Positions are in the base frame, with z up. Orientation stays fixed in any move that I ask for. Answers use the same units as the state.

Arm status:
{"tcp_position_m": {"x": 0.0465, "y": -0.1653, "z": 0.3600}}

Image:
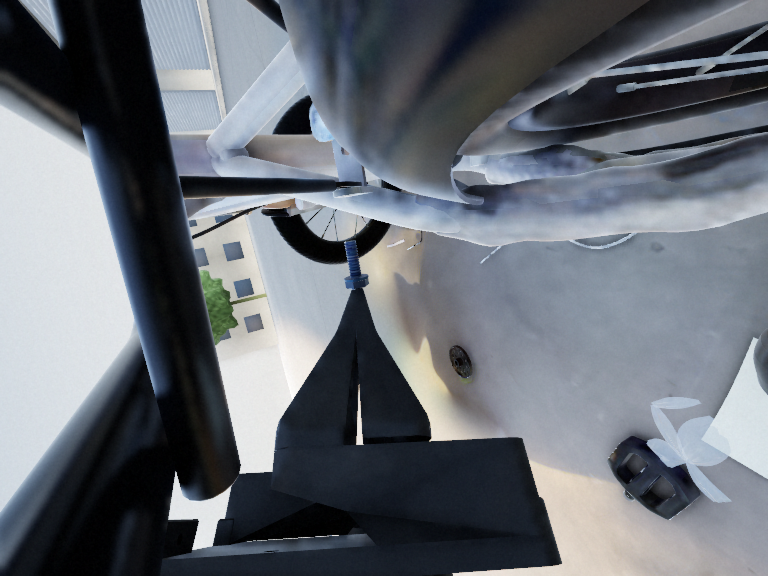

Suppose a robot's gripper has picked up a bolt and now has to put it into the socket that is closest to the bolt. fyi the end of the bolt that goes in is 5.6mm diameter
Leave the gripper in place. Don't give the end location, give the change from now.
{"x": 0.0000, "y": 0.0000, "z": 0.0000}
